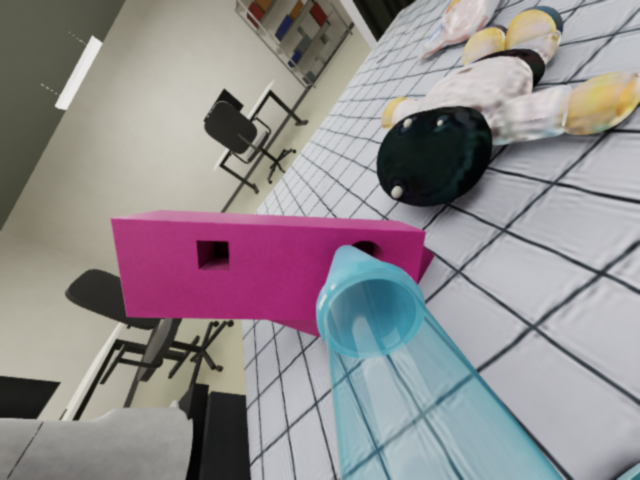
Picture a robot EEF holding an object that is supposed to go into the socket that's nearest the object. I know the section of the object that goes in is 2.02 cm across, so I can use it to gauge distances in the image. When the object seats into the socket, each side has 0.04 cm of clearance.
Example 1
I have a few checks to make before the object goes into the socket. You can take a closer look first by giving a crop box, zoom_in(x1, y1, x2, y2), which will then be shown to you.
zoom_in(260, 180, 420, 340)
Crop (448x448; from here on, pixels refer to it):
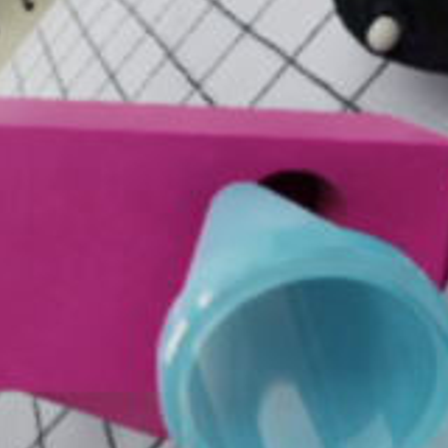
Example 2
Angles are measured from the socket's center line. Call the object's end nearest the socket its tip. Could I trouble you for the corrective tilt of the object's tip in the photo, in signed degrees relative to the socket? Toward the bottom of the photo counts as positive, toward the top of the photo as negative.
+6.5°
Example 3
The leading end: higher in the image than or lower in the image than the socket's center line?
higher
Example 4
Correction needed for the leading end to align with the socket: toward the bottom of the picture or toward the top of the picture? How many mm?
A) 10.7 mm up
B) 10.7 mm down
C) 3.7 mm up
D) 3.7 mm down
D
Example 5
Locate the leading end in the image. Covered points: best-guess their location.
(241, 210)
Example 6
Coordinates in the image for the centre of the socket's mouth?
(290, 226)
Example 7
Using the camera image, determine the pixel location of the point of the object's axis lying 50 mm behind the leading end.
(324, 414)
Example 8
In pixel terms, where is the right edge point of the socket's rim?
(348, 225)
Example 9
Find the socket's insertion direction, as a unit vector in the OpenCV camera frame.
[-0.05, -0.23, 0.97]
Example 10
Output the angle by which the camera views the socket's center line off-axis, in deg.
23.3°
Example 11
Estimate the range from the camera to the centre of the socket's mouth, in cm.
11.5 cm
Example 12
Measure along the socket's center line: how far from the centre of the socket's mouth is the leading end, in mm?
1.8 mm
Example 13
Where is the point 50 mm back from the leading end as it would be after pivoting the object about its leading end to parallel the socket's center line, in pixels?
(323, 364)
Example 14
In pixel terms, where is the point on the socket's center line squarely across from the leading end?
(292, 230)
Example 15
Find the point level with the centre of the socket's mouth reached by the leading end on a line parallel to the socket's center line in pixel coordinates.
(239, 207)
